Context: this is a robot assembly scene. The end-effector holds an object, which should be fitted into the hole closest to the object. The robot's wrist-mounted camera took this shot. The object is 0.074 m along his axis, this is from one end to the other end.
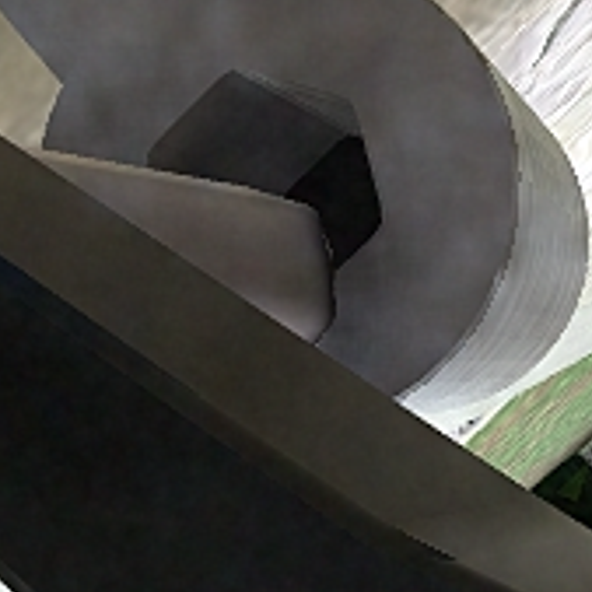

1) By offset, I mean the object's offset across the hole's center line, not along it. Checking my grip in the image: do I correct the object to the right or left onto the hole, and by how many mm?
Left, 1.0 mm

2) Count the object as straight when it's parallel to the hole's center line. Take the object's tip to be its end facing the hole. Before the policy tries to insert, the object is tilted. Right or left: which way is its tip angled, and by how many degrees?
Right, 22.6 degrees

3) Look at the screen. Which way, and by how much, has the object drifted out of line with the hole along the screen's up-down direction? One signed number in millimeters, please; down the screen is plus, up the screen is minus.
+5.6 mm
